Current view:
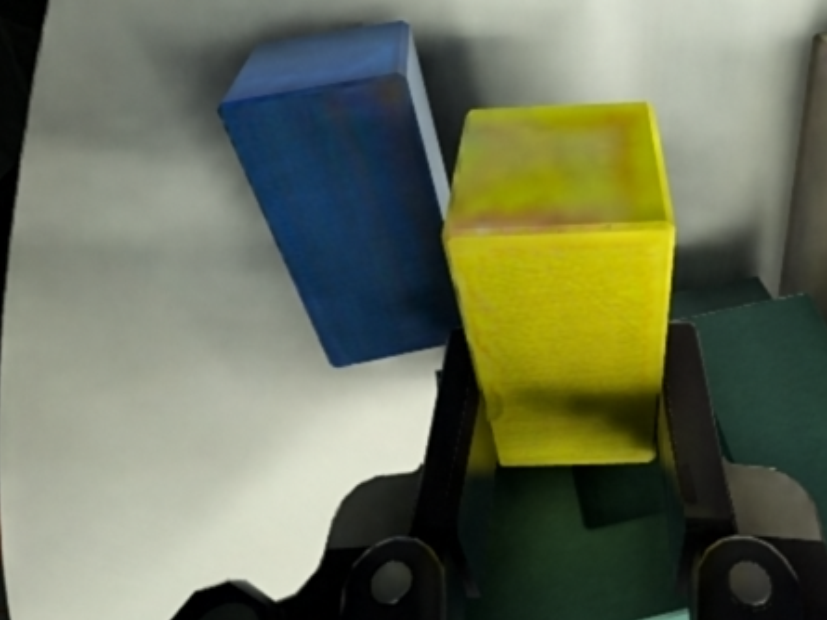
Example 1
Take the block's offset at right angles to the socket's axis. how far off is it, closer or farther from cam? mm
farther, 5 mm

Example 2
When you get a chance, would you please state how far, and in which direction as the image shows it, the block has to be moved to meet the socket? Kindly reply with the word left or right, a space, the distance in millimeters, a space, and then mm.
right 13 mm

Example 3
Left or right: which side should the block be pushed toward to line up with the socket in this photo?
right

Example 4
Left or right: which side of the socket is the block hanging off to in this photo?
left

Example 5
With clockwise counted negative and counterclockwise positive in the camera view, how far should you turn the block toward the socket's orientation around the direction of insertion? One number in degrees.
+11°

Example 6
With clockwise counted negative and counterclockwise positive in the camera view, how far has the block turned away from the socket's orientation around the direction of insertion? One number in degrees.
-11°

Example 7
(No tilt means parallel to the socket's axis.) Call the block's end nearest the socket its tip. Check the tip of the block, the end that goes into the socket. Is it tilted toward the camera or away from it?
Toward the camera

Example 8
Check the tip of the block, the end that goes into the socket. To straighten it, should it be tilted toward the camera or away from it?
Away from it

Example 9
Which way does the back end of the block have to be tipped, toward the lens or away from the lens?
Toward the lens
